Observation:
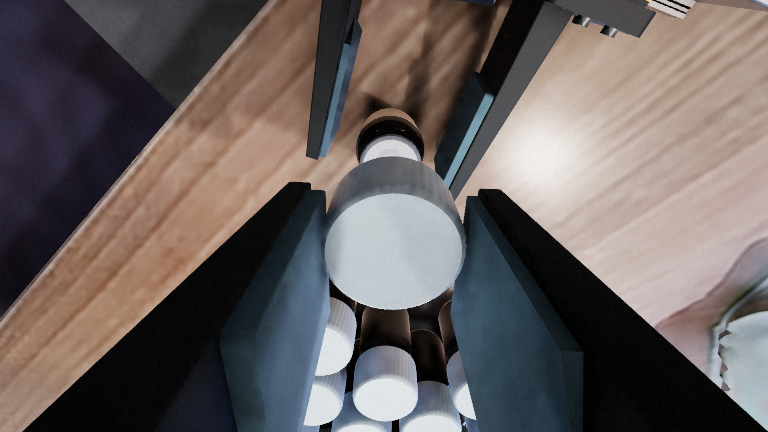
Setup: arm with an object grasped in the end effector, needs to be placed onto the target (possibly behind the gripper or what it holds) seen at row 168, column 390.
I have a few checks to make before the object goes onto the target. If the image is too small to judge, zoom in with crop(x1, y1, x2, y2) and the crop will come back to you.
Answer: crop(240, 70, 480, 310)
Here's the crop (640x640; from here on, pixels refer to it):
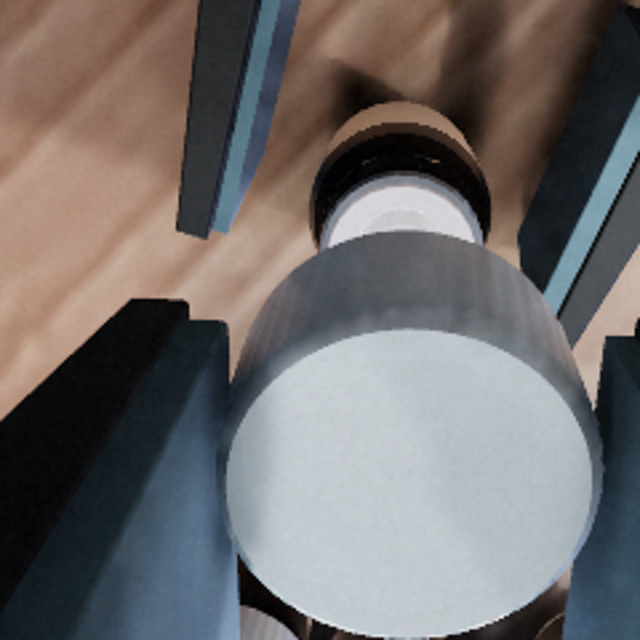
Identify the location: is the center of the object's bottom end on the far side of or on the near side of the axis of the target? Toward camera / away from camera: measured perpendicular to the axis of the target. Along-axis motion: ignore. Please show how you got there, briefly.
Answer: Leading end at (405, 388), target at (401, 261)
Gap along the axis ≈ 31.4 mm
Pushed straight on, it lands at (401, 279)
Its miss has a component of 17.6 px to the far side
Scale that way ≈ 8.53 px/mm
Offset = 17.6 / 8.53 = 2.1 mm
Answer: far side
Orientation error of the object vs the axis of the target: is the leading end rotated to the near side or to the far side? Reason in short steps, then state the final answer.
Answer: If it were straight, the object would be seen about 23° from end-on
It's seen about 27° from end-on
Its rear end leans 27 - 23 = 4° to the far side, so its leading end points to the near side
Answer: near side
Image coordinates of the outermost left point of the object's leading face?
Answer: (240, 394)
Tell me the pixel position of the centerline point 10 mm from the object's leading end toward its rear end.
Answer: (407, 451)
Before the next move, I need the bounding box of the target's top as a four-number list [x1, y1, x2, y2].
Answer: [326, 186, 476, 332]
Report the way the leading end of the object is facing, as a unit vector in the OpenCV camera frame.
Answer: [0.01, -0.46, 0.89]
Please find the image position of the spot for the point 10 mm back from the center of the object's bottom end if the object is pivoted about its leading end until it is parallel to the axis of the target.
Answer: (407, 443)
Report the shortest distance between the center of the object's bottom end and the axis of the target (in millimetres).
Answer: 2.1 mm
